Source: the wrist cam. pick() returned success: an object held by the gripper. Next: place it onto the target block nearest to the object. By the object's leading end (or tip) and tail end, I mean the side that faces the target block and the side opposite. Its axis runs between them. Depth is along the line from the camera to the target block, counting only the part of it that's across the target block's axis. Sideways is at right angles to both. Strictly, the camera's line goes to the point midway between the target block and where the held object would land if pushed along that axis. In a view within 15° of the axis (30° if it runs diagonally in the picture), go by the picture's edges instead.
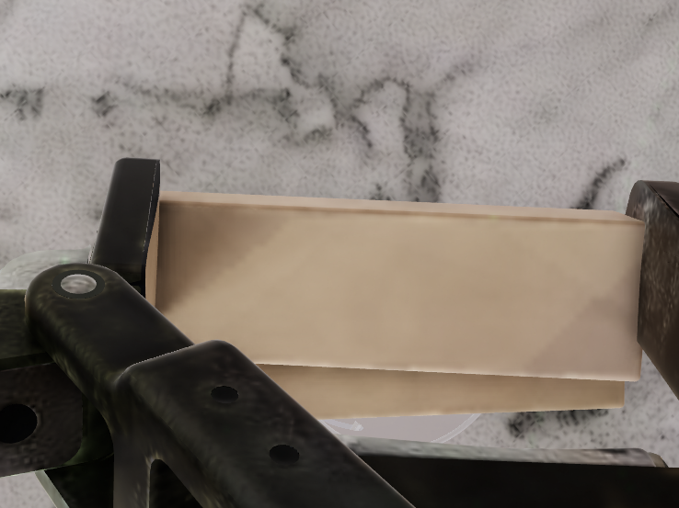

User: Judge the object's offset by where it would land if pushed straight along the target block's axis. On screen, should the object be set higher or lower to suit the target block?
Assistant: lower
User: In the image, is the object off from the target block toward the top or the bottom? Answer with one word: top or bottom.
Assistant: top
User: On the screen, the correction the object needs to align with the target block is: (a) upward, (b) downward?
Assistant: (b) downward
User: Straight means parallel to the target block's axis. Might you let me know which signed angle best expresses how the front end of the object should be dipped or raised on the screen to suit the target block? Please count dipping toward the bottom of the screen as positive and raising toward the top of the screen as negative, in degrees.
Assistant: +8°
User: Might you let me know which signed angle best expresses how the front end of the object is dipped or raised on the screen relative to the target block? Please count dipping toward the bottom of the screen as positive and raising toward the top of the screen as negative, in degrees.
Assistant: -8°
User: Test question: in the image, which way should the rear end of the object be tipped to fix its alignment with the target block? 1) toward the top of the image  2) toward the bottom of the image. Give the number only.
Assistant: 1
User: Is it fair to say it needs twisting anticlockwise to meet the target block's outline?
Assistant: Yes
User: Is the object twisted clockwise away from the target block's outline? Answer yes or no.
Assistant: Yes
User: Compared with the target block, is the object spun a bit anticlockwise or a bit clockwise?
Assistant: clockwise
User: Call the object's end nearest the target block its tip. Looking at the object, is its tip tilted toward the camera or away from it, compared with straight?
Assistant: away
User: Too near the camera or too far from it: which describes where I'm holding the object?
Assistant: Too near the camera.
